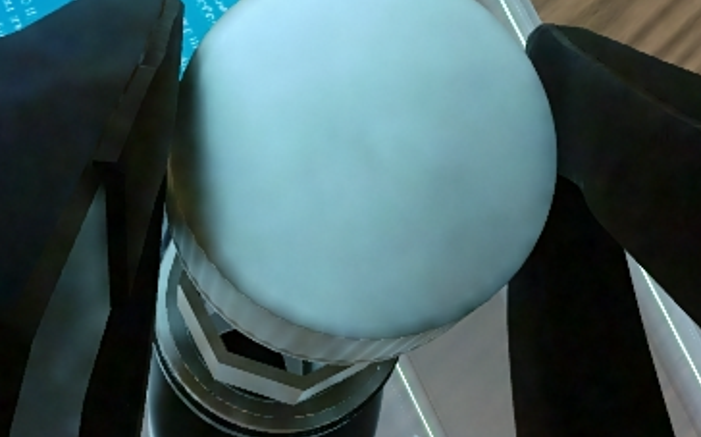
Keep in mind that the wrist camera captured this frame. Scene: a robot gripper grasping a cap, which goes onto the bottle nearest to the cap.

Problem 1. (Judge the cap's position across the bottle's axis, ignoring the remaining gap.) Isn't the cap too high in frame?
Yes
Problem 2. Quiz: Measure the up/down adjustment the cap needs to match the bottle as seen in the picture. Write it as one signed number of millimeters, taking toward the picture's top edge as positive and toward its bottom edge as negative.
-1.2 mm
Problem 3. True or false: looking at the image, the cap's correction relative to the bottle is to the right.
False
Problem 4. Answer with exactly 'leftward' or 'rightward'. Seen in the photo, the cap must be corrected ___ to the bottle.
leftward
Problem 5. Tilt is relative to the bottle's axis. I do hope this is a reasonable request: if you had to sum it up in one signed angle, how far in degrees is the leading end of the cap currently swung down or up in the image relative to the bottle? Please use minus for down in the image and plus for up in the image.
+3°
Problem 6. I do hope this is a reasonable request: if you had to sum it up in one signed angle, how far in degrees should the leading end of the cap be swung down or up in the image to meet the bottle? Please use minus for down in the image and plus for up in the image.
-3°
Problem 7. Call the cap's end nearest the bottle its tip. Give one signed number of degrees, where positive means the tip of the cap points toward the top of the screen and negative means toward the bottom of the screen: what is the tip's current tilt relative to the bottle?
3
